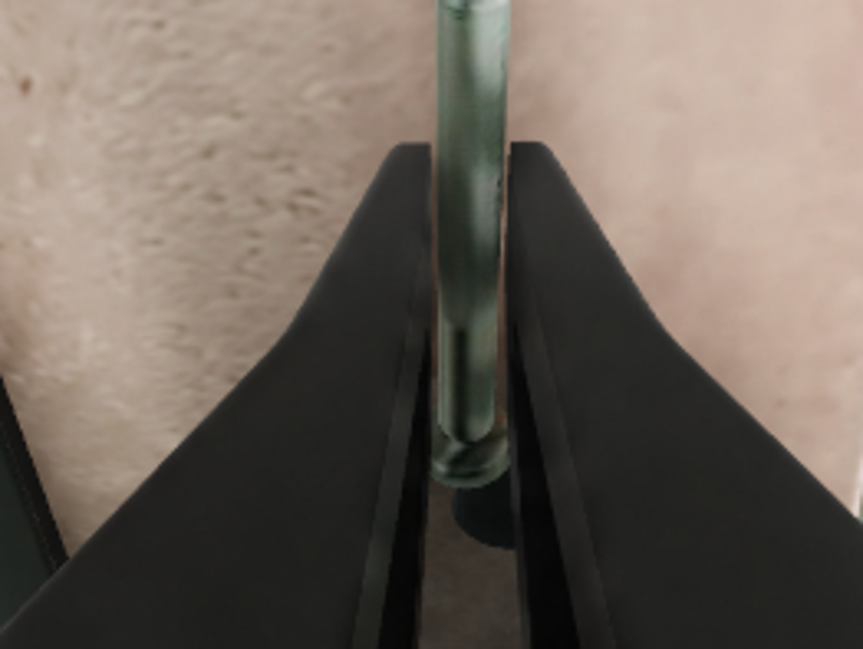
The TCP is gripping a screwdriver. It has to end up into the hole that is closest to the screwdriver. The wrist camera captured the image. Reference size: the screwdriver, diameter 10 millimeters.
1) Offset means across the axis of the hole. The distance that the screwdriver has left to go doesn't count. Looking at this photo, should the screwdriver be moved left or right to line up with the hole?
It should be moved right.

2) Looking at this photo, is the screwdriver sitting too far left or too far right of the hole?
It's sitting too far left.

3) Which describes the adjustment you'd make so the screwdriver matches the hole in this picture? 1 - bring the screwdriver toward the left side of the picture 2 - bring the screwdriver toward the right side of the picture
2

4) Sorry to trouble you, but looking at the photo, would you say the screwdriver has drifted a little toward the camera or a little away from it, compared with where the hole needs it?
toward

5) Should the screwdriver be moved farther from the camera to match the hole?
Yes

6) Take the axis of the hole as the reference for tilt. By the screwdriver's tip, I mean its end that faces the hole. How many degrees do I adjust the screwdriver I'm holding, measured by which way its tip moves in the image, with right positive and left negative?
-2°

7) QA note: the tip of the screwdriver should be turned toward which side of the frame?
Left

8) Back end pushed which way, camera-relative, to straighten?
Away from the camera.
